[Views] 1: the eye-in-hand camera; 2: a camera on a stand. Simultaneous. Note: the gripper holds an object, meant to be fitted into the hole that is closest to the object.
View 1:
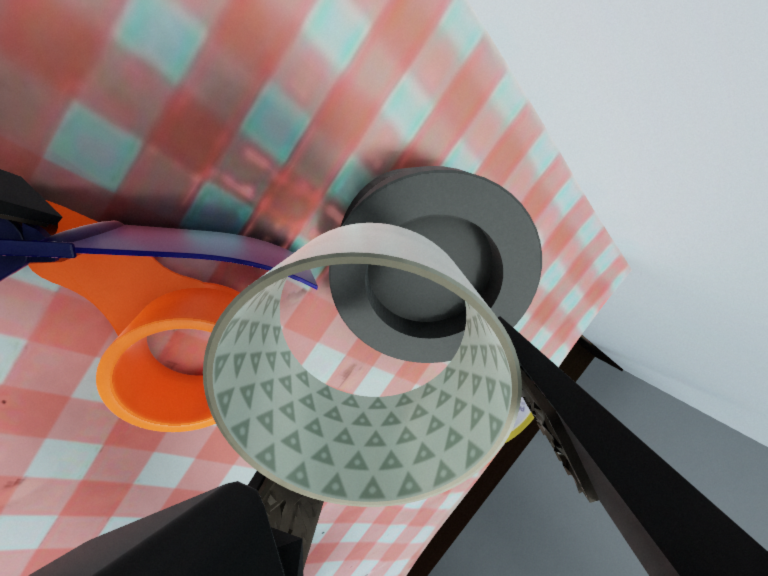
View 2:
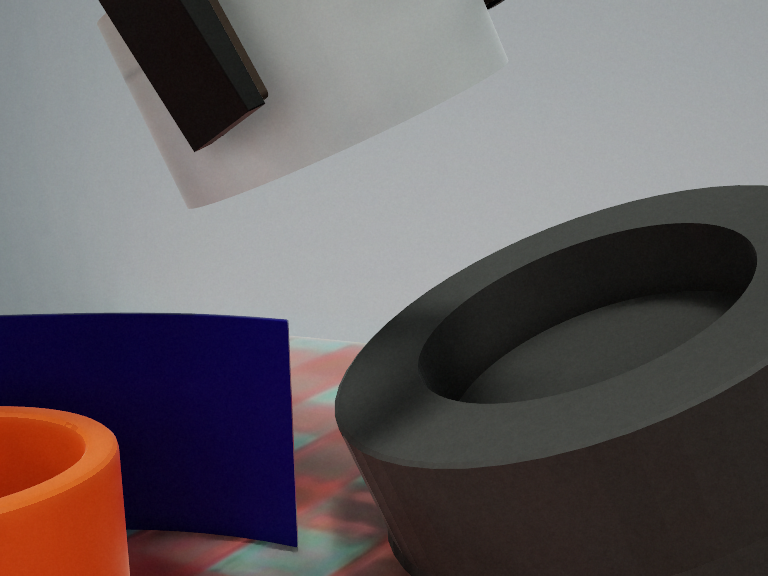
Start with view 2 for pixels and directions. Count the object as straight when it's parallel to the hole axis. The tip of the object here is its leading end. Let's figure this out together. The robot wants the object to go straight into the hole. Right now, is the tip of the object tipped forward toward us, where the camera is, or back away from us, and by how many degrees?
Forward toward us, 6.0 degrees.
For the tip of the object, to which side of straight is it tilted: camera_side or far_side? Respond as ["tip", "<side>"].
["tip", "camera_side"]
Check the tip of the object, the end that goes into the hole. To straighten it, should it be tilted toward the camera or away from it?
Away from it
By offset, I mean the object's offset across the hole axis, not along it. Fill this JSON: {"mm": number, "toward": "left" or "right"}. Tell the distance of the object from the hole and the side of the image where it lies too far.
{"mm": 35, "toward": "left"}
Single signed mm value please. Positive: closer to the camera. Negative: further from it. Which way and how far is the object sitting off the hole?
-6
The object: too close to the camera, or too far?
Too far
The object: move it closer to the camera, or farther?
Closer
